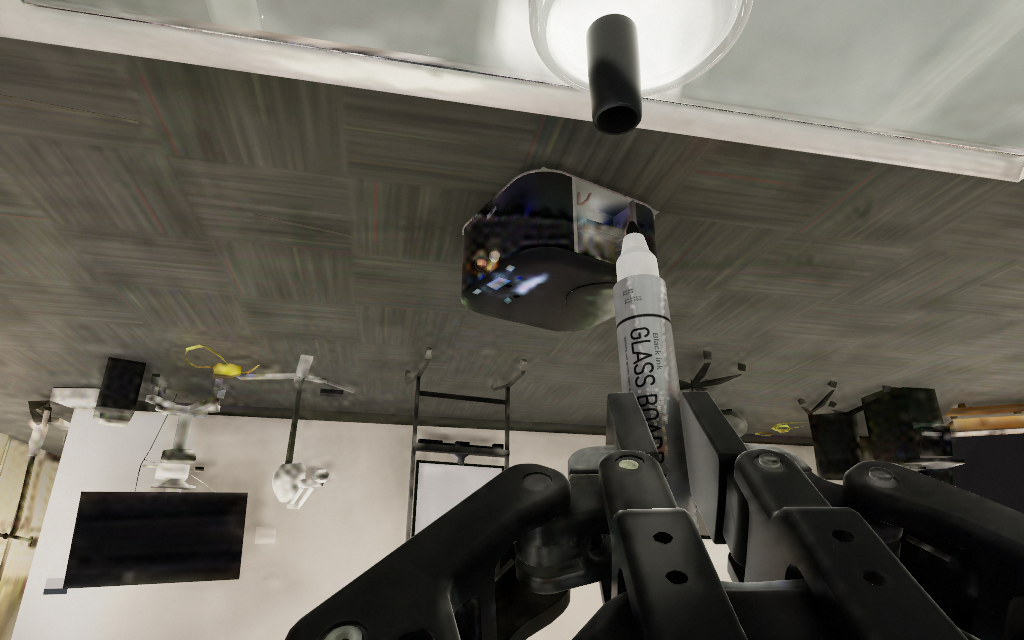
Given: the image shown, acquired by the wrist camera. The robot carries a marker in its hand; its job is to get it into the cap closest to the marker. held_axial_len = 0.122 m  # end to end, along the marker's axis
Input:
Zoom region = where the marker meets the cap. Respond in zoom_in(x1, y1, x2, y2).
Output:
zoom_in(440, 90, 690, 340)
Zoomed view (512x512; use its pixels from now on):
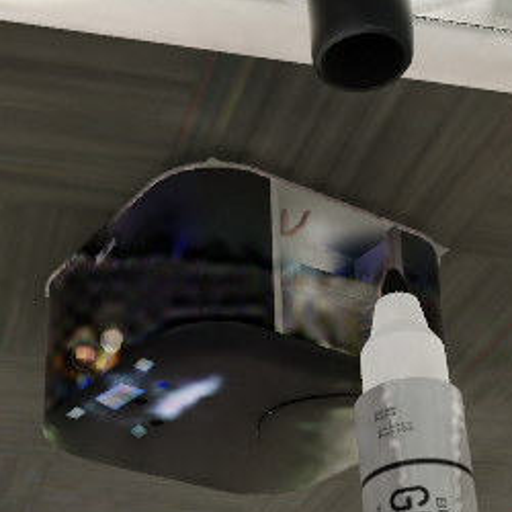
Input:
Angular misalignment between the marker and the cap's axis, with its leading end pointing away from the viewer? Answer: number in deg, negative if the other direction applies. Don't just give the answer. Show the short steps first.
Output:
If it were straight, the marker would be seen about 60° from end-on
It's seen about 55° from end-on
Its tail end leans 60 - 55 = 5° toward the viewer, so its leading end points away from the viewer
Final answer: 5
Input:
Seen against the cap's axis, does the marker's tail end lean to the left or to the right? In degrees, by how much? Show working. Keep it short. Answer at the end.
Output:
Leading end at [392, 270]
30 mm back along its center line: [411, 439]
If it were straight, that would be at [405, 447]
The difference has a component of 6.4 px to the right
At about 7.0 px/mm, that's 6.4 / 7.0 = 0.9 mm
Its tail end leans asin(0.9 / 30) = 2° that way, so its leading end points to the left
Final answer: 2 degrees right
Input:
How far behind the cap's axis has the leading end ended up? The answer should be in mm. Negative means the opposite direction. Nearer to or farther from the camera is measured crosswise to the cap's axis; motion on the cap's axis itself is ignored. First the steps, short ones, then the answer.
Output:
Leading end at [392, 270], cap at [363, 61]
Gap along the axis ≈ 34.6 mm
Pushed straight in, it lands at [379, 88]
Its miss has a component of 29.3 px away from the viewer
Scale that way ≈ 3.98 px/mm
Offset = 29.3 / 3.98 = 7.4 mm
Final answer: 7.4
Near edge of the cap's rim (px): [360, 33]
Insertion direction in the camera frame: [0.01, -0.93, 0.37]
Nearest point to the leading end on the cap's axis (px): [375, 246]
